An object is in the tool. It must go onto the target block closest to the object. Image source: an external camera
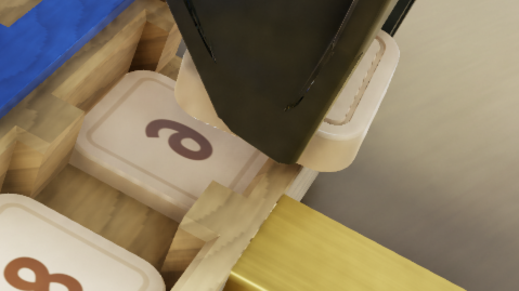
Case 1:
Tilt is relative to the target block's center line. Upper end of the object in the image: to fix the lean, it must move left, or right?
right
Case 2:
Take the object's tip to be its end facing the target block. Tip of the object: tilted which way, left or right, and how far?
4° to the right
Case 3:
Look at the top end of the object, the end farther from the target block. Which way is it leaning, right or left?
Left
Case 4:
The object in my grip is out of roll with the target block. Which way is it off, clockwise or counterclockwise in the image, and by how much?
Counterclockwise, by 3°.
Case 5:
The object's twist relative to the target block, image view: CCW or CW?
CCW
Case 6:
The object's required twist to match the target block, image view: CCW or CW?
CW
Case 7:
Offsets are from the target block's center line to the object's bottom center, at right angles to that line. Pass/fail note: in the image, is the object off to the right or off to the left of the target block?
Off to the right
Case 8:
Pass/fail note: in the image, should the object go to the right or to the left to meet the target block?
To the left
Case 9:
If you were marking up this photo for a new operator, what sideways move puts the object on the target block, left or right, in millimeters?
Left, 11.8 mm
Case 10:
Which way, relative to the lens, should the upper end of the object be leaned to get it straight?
Away from the lens
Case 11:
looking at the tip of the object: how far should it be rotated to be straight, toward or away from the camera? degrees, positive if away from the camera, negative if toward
-8°
